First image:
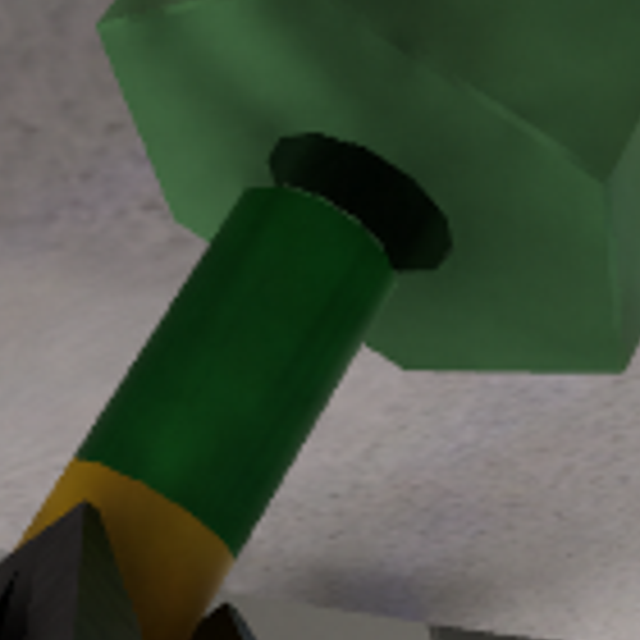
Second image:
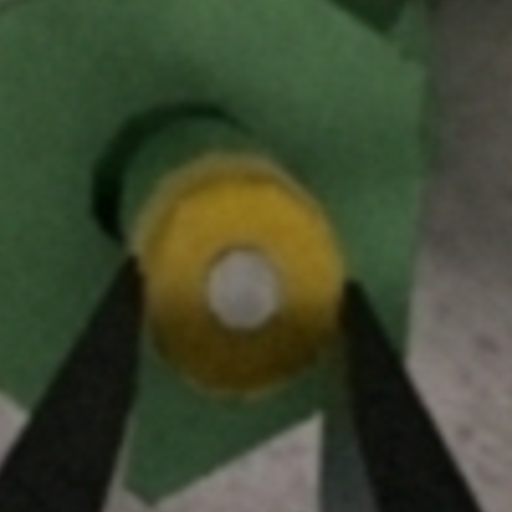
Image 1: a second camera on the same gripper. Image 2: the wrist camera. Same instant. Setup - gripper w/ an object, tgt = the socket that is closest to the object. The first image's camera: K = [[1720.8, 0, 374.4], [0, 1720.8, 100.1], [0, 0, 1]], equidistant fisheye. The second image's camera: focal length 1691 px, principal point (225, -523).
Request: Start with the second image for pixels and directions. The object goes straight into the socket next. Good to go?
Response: Not yet. Swing the object's rear end 2° to the right and 2° toward the bottom of the picture, pivoting on its leading end. Move the object 1.4 mm to the left. Then slide it straight in.
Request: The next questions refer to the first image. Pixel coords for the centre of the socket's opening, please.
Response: (359, 204)
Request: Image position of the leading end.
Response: (321, 234)
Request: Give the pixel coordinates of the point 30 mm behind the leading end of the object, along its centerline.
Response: (155, 504)
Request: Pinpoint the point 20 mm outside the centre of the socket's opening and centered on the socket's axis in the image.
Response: (253, 372)
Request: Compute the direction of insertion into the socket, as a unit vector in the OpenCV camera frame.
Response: [0.46, -0.71, 0.53]
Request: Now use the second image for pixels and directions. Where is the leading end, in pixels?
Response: (199, 200)
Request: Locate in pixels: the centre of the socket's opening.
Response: (181, 197)
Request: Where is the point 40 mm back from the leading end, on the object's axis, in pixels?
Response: (237, 274)
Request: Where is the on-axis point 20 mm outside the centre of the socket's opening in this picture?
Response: (203, 237)
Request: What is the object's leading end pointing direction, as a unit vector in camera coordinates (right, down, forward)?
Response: [-0.09, 0.26, 0.96]
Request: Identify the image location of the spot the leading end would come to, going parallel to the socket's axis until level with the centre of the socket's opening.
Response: (194, 191)
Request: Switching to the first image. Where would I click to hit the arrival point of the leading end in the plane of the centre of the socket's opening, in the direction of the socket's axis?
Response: (346, 195)
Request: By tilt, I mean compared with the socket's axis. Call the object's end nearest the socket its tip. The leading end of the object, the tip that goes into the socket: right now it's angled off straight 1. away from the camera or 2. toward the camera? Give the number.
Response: 2
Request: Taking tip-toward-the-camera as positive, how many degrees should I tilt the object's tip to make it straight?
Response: -3 degrees
